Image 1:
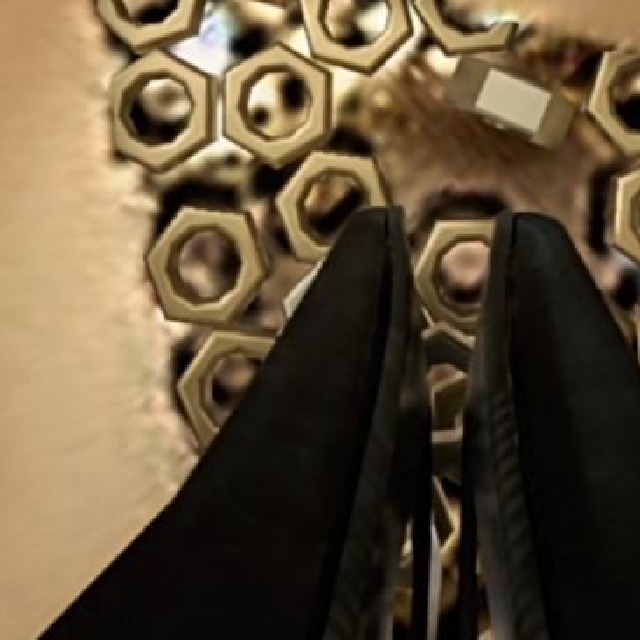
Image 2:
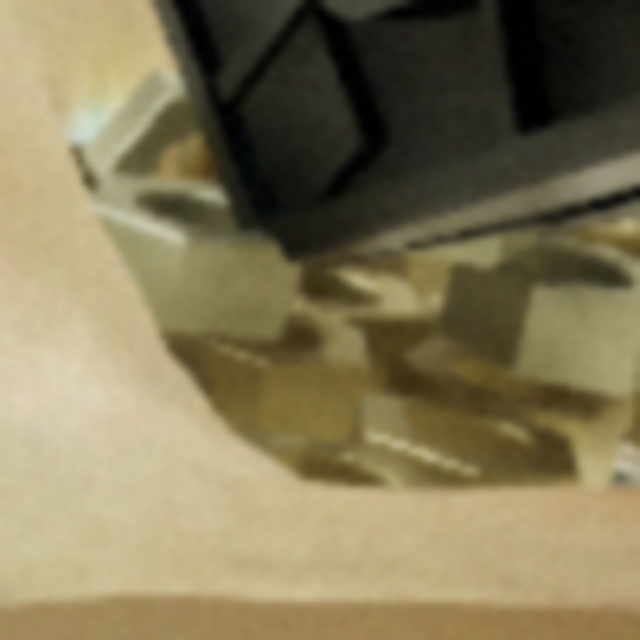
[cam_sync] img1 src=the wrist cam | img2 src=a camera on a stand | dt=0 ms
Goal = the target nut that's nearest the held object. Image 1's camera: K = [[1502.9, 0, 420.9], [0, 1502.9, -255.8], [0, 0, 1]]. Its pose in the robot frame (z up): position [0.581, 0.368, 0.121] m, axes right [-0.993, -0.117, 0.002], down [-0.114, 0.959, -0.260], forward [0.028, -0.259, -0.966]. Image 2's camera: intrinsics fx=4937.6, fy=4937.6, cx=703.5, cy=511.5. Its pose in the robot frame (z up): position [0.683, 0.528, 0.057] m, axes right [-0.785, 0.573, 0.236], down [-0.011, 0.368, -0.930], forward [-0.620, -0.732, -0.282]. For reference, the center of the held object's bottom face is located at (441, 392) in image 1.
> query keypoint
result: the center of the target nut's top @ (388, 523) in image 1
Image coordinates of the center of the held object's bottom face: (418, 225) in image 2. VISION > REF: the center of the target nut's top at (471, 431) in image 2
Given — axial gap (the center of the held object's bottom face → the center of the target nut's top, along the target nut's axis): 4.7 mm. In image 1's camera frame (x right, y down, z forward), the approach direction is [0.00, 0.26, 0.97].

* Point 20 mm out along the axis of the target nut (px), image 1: (382, 609)
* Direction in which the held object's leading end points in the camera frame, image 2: [-0.25, 0.91, 0.33]
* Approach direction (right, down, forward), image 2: [-0.24, 0.93, 0.28]
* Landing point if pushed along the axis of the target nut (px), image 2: (390, 344)
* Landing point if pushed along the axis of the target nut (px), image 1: (440, 381)

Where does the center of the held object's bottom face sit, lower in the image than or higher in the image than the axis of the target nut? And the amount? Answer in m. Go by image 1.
Higher, 0.0090 m

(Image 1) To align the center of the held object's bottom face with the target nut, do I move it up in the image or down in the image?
Down

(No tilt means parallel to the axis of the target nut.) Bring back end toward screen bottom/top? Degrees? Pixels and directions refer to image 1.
Toward screen top, 3.0°

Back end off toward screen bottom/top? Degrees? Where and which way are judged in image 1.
Toward screen bottom, 3.0°

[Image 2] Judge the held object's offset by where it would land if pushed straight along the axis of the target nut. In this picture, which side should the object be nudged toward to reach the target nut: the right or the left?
It should be nudged toward the right.
